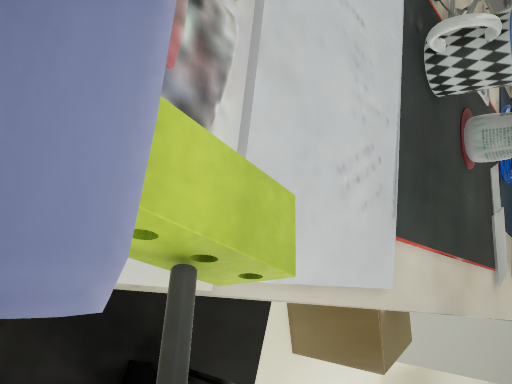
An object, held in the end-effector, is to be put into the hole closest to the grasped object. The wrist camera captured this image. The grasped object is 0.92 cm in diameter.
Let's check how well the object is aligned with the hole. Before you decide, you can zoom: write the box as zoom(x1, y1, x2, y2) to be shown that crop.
zoom(120, 220, 270, 370)
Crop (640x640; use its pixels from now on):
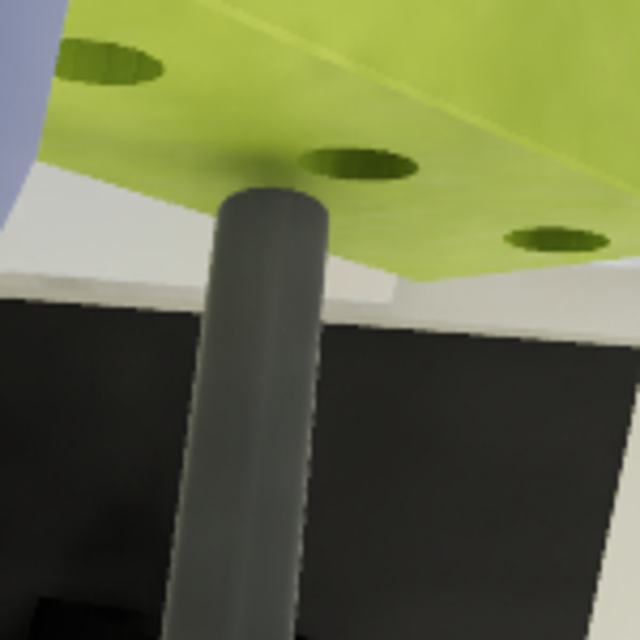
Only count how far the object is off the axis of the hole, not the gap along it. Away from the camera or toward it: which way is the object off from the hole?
away
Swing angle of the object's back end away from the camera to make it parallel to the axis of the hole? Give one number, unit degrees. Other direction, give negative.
12
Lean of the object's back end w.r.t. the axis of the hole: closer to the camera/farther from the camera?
closer
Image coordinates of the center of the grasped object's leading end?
(274, 207)
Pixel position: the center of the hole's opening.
(357, 164)
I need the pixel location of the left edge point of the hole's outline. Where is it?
(295, 160)
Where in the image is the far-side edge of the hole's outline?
(355, 180)
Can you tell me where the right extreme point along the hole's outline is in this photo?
(420, 169)
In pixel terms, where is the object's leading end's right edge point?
(332, 211)
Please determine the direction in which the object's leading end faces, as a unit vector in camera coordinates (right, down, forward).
[0.00, -0.81, 0.59]
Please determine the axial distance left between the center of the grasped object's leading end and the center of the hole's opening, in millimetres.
3 mm
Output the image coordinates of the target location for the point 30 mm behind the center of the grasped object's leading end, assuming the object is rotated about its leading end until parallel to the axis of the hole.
(233, 607)
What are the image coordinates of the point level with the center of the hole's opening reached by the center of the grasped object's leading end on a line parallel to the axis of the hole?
(278, 172)
